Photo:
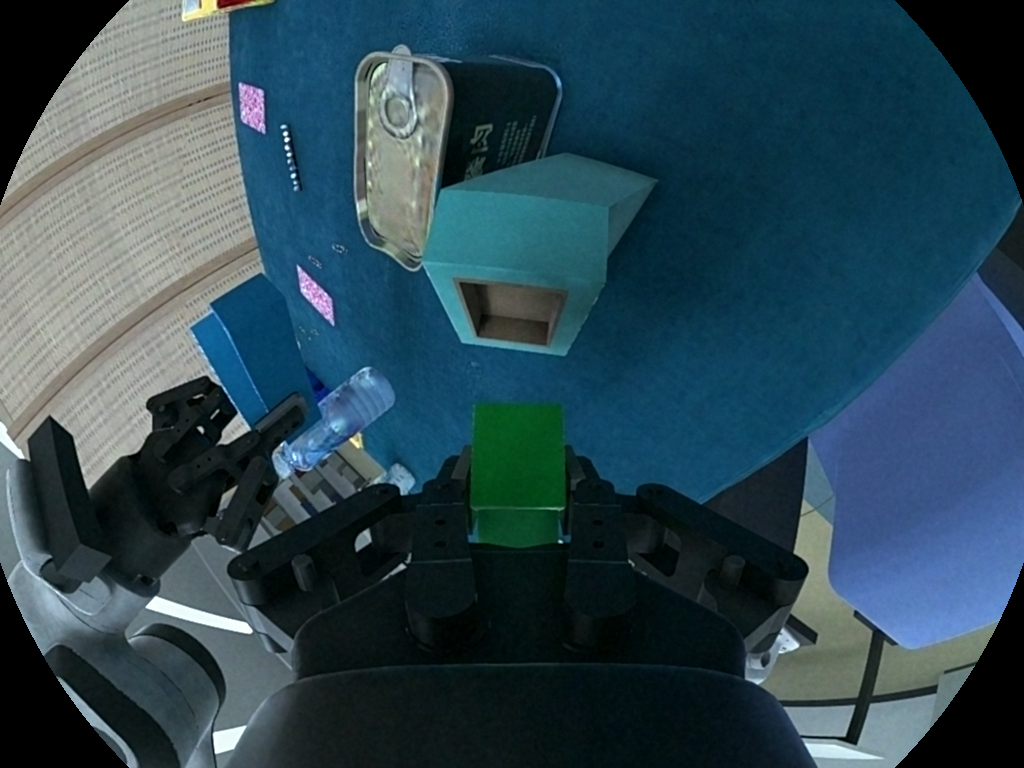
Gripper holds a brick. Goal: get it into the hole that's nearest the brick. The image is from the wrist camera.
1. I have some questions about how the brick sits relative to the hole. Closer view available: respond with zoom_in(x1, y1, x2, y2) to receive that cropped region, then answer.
zoom_in(310, 180, 730, 600)
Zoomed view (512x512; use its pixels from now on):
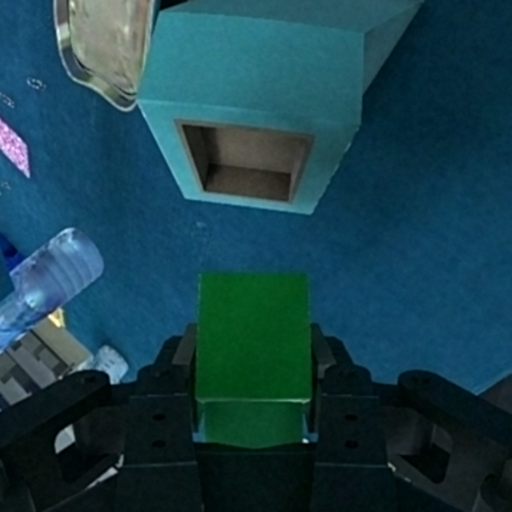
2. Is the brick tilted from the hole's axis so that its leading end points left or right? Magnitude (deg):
left, 7°
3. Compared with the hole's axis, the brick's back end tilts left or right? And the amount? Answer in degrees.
right, 7°
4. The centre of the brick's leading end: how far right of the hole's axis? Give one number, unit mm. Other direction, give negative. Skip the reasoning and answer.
8.8
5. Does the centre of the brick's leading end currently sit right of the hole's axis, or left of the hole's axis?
right
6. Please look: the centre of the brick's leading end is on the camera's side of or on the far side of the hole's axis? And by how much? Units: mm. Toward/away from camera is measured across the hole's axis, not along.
far side, 11.8 mm
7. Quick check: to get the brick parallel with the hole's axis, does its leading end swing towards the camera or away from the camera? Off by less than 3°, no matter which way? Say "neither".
towards
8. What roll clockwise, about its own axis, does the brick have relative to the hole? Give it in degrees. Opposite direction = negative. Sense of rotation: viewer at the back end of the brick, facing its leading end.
-1
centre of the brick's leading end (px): (253, 302)
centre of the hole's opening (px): (245, 170)
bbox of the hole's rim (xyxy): [180, 123, 308, 202]
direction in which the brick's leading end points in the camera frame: [0.01, -0.92, 0.38]
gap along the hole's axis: 42.7 mm
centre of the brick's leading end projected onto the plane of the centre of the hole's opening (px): (268, 184)
